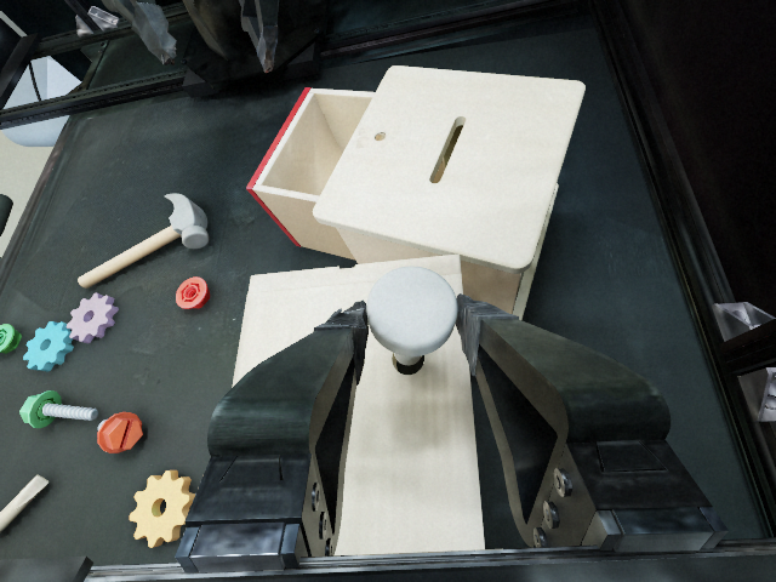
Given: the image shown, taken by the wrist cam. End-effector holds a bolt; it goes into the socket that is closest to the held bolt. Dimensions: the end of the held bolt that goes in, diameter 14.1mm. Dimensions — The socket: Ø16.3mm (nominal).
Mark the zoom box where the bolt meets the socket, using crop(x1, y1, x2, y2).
crop(340, 250, 470, 380)
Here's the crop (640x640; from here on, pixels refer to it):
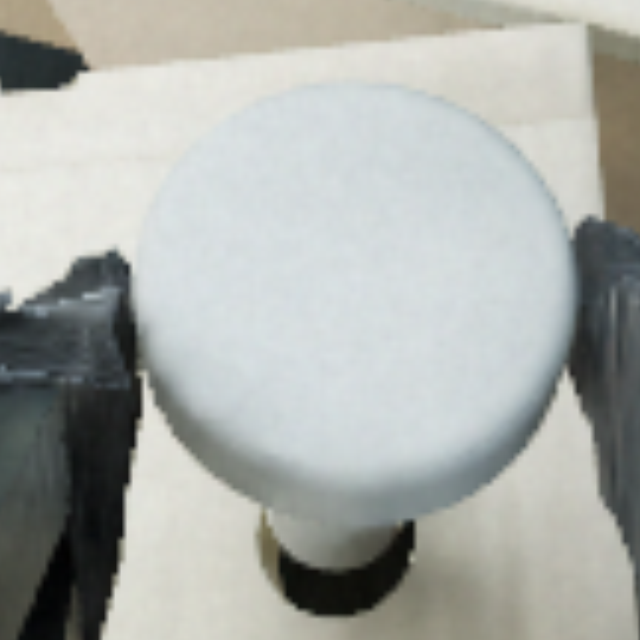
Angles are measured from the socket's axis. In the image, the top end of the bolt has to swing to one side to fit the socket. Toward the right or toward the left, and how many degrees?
Toward the left, 11°
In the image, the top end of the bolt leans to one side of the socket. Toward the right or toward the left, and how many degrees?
Toward the right, 11°
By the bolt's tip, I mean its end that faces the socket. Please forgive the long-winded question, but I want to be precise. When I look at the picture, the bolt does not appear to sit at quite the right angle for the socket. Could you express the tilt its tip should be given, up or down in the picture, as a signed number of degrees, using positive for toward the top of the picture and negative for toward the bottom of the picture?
+4°
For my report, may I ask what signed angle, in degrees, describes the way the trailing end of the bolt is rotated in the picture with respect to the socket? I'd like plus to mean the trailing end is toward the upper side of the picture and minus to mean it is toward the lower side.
+4°
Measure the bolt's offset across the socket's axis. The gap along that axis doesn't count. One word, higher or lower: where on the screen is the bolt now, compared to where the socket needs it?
higher
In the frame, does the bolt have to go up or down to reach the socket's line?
It has to go down in the frame.
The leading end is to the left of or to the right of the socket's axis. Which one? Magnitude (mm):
0 mm
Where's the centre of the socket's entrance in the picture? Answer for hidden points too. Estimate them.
x=335, y=536
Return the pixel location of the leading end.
x=334, y=505
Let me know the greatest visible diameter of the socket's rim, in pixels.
161 px
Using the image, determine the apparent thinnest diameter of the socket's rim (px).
155 px
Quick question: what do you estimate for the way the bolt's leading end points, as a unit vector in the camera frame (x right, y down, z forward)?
[0.02, 0.46, 0.89]
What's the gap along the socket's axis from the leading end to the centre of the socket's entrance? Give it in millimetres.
3 mm
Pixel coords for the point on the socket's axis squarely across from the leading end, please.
x=329, y=528
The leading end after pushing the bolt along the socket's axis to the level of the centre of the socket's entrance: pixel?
x=339, y=513
